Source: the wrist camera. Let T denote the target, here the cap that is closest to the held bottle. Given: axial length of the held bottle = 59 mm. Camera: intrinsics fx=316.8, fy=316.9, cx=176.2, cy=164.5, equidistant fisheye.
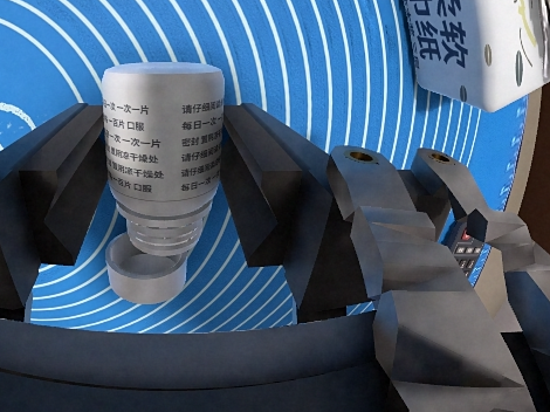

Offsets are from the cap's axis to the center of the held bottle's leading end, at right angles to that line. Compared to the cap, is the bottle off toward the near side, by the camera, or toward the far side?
Toward the near side, 4.0 mm.
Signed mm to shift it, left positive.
7.2 mm
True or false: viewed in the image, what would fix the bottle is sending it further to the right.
False
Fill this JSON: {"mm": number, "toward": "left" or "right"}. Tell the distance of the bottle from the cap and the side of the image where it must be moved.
{"mm": 7.2, "toward": "left"}
